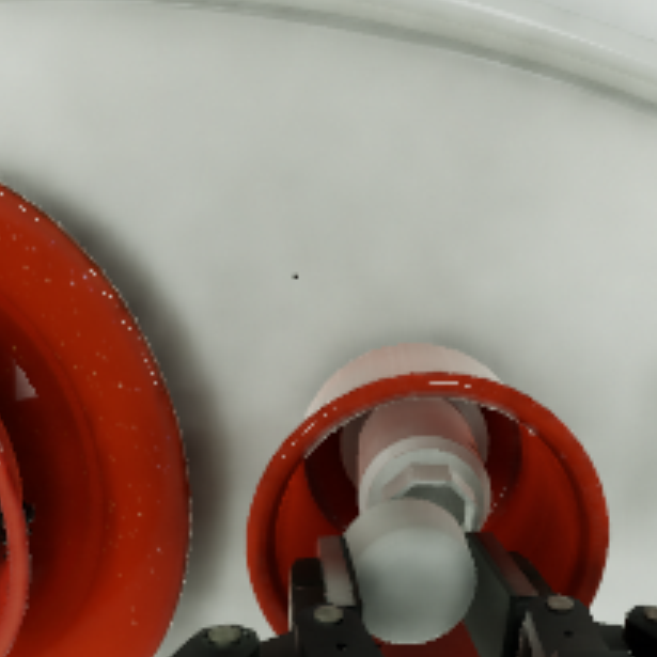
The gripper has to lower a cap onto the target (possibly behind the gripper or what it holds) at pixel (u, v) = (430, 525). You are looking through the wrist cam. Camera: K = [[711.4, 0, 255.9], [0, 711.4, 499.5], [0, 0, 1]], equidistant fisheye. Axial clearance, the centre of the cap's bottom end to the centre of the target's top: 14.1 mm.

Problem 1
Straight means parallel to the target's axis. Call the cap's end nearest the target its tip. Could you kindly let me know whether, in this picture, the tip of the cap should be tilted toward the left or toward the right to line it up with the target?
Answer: The tip should be tilted toward the right.
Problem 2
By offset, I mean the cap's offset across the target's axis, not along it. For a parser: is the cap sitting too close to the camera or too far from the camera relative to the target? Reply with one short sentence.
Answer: It is too far from the camera.
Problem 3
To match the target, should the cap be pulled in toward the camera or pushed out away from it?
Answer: Pulled in
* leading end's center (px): [402, 560]
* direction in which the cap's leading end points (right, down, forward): [0.01, -0.37, 0.93]
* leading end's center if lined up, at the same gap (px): [435, 549]
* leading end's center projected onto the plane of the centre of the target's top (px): [400, 535]
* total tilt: 8°
